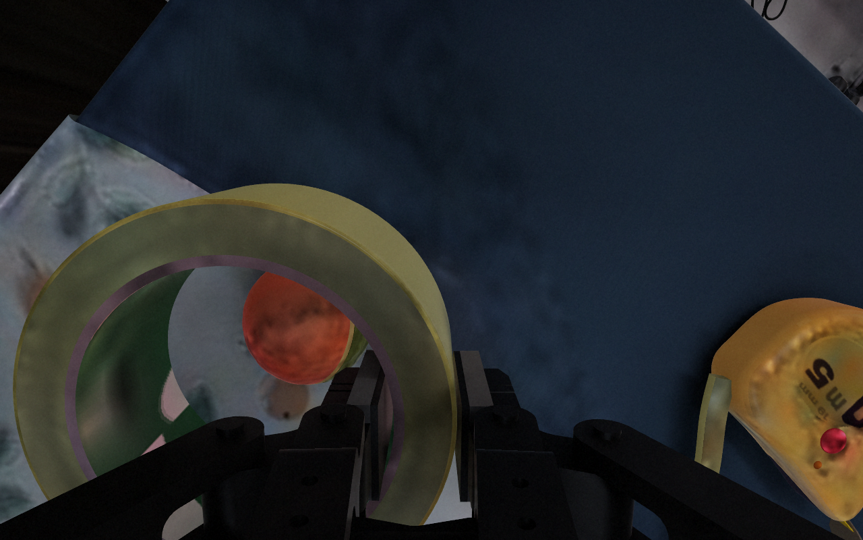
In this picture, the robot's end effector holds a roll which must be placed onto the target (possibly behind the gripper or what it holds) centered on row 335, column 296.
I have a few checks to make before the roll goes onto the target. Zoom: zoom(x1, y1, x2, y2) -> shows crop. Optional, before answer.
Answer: zoom(40, 20, 560, 540)
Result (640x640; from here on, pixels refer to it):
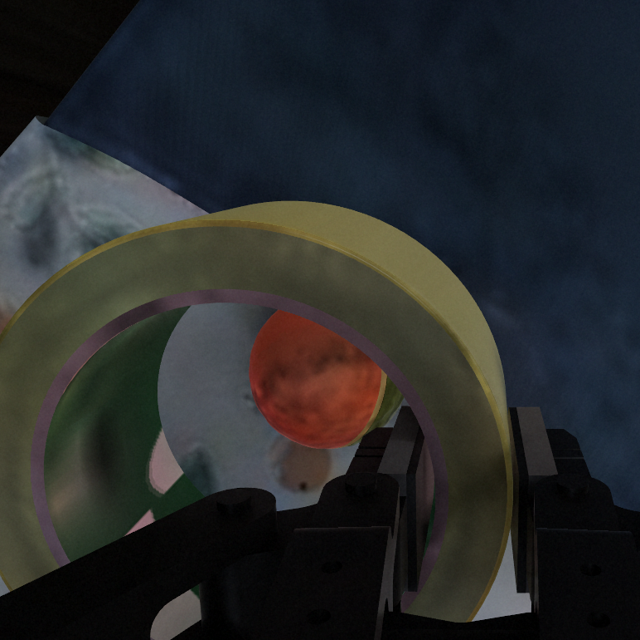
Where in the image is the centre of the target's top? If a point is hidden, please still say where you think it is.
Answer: (316, 388)
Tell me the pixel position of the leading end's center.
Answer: (303, 406)
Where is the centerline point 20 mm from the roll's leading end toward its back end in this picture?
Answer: (280, 437)
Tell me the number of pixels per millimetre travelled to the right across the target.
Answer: 3.6
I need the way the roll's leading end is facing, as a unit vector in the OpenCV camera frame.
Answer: [0.01, -0.22, 0.98]
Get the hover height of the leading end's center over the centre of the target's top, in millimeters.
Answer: 17.7
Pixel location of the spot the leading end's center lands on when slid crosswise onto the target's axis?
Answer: (303, 406)
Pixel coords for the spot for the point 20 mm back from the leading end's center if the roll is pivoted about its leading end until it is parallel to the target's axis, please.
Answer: (285, 430)
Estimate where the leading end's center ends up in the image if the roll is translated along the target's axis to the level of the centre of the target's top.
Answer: (315, 388)
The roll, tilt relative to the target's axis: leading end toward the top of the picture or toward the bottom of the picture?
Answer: Up
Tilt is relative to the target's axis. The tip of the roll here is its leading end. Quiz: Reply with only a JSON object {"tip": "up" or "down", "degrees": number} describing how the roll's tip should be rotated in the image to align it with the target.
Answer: {"tip": "down", "degrees": 5}
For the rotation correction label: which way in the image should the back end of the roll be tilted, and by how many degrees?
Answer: Right, 3°
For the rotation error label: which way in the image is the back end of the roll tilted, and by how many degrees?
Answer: Left, 3°
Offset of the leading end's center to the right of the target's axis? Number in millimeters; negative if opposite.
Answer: 0.0
